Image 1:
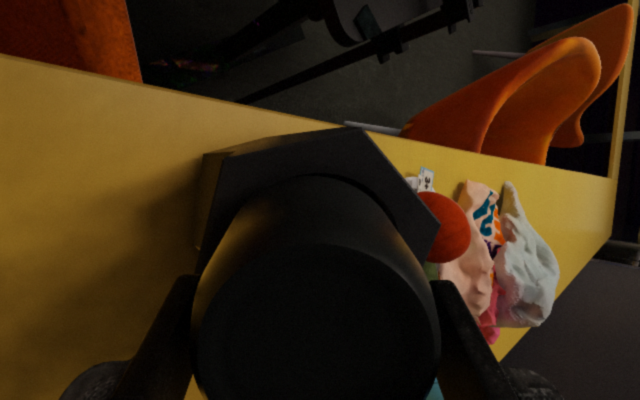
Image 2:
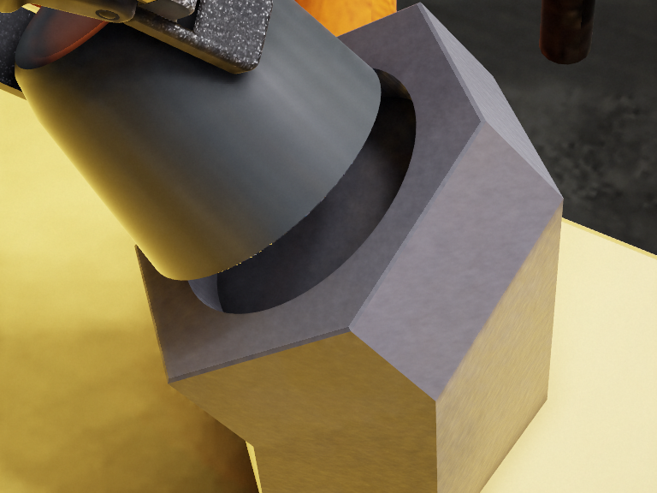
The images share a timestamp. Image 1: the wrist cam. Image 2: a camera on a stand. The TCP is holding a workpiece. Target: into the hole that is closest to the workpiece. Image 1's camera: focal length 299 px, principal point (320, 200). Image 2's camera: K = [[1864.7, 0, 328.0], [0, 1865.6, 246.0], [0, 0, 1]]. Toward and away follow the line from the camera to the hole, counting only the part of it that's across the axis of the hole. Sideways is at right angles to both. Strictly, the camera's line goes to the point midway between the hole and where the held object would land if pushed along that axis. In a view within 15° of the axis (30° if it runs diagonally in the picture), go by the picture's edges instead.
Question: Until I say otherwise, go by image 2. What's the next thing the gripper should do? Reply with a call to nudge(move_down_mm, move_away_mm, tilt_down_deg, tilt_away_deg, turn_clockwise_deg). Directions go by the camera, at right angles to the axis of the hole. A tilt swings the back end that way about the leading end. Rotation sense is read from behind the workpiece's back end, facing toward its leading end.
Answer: nudge(-1.9, -3.5, 5, -8, 0)

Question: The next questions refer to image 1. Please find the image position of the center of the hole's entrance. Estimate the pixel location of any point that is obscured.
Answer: (319, 253)

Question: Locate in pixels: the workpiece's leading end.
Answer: (312, 262)

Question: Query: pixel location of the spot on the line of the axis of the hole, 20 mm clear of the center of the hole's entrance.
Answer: (323, 273)

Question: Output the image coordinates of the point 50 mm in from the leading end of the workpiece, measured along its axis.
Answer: (313, 315)

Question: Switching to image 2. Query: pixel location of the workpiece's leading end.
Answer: (264, 169)

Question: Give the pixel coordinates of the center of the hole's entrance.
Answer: (295, 187)

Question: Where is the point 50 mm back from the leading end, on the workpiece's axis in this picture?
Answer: (142, 40)

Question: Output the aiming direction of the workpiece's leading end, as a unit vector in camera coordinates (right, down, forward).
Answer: [0.62, 0.65, 0.45]

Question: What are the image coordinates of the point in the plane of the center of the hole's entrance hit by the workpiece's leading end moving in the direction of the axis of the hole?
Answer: (285, 188)

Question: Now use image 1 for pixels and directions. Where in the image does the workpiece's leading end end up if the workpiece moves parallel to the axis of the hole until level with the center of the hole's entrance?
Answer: (311, 253)
